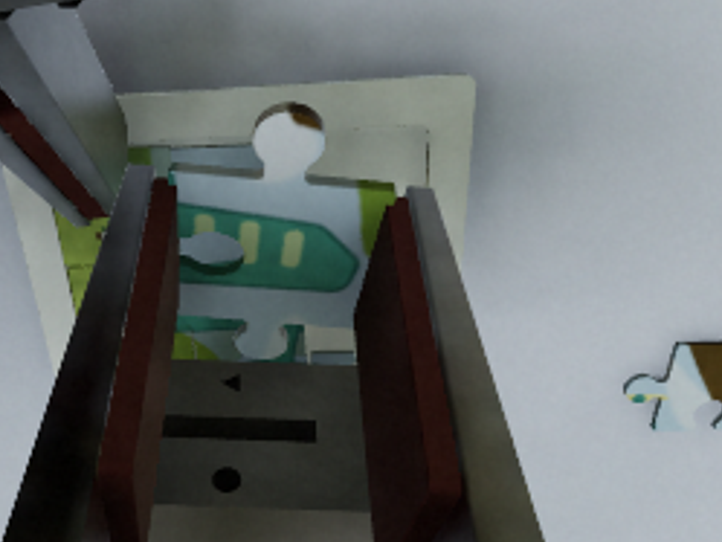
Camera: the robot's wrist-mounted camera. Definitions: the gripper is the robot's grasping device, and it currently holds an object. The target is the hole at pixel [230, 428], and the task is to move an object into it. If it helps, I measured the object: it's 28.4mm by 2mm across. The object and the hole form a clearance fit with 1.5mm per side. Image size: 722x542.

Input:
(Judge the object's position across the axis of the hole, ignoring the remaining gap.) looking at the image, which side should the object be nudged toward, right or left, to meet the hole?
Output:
left

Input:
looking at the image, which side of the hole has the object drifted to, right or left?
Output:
right

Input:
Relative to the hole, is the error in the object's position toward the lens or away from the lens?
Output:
Away from the lens

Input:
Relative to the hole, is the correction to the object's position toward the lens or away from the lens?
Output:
Toward the lens

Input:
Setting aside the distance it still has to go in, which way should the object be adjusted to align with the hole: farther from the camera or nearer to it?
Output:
Nearer

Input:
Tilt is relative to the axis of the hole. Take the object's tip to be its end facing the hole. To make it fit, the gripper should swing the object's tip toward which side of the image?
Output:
Right

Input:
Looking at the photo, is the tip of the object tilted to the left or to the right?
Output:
To the left.

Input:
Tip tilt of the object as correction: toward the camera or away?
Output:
As correction, the tip should be tilted 7° toward the camera.
